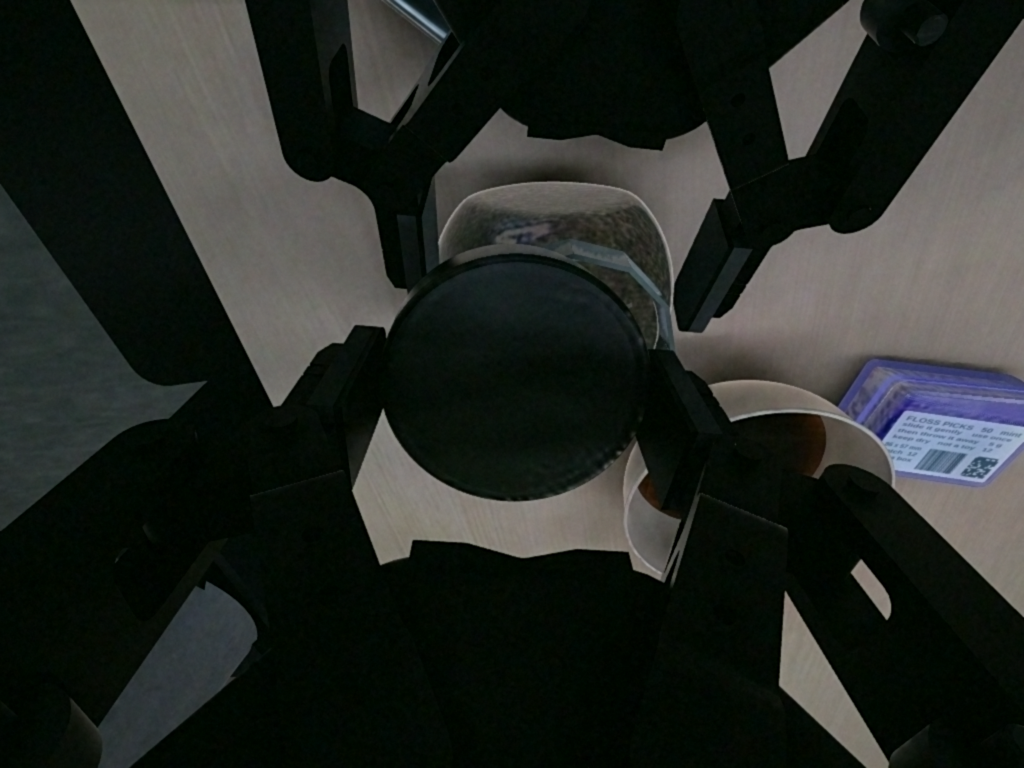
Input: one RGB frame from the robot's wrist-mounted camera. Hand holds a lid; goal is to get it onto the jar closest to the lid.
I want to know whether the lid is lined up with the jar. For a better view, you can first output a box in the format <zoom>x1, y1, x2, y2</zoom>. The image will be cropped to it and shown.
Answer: <zoom>280, 150, 820, 690</zoom>
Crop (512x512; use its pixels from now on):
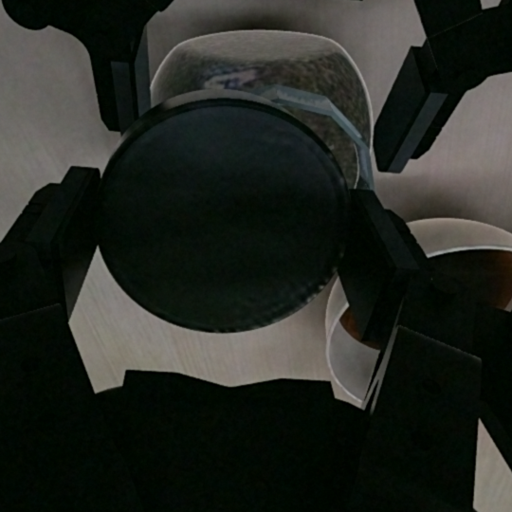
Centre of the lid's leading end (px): [217, 206]
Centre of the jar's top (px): [275, 196]
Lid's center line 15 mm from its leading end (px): [218, 228]
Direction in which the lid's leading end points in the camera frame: [-0.01, -0.42, 0.91]
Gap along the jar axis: 7.8 mm
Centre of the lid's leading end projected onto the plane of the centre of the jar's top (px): [218, 193]
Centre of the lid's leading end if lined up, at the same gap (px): [277, 210]
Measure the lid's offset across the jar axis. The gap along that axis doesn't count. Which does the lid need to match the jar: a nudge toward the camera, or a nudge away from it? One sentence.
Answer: It needs a nudge away from the camera.
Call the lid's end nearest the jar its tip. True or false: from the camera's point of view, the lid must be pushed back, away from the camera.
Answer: True
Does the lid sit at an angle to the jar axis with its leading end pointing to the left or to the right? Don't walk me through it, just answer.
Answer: Left
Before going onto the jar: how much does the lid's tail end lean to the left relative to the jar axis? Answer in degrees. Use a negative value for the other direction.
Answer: -2.7
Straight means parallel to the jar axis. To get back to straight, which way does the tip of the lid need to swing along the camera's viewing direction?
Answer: Toward the camera
